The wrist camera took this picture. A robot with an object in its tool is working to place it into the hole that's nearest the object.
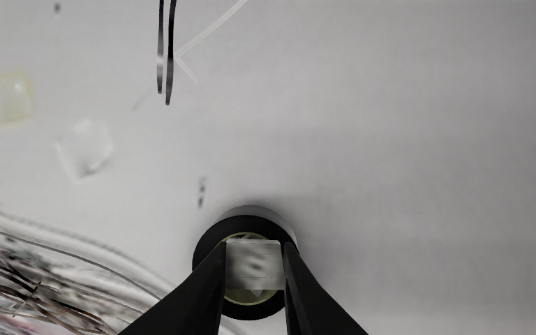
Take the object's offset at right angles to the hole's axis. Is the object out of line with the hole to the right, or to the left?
right

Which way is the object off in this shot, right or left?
It's off to the right.

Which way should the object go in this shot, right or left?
It should go left.

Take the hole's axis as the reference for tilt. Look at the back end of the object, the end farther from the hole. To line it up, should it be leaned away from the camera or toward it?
Away

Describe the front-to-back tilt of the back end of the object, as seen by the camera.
Leaning toward the camera

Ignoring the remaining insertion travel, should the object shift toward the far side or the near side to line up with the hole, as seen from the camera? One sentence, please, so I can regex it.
It should shift toward the far side.

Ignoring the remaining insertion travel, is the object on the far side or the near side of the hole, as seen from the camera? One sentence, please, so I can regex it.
It is on the near side.
